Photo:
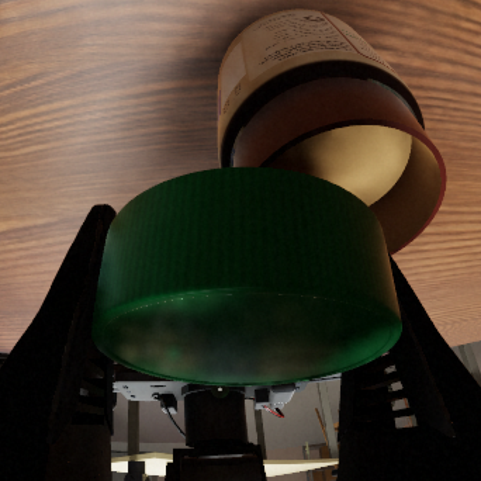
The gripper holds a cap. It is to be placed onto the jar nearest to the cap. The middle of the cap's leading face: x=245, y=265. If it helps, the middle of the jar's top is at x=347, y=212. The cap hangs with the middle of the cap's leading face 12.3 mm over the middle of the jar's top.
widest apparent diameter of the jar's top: 216 px
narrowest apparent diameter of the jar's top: 146 px
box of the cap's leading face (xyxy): [106, 166, 383, 317]
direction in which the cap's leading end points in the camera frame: [-0.04, -0.83, 0.56]
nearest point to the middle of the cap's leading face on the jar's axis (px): x=359, y=247
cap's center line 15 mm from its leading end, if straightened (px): x=250, y=319
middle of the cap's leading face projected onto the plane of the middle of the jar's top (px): x=241, y=228

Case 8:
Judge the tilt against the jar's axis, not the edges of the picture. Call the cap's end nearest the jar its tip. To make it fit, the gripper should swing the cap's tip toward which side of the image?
Left

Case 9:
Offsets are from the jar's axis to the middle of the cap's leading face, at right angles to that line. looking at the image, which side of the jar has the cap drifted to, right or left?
left

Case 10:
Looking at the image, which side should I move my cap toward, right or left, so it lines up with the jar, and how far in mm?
Right, 28 mm

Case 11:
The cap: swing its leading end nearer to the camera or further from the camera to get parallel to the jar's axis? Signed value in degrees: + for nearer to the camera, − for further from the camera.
-5

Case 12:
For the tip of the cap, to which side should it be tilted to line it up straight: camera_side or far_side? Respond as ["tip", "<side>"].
["tip", "far_side"]
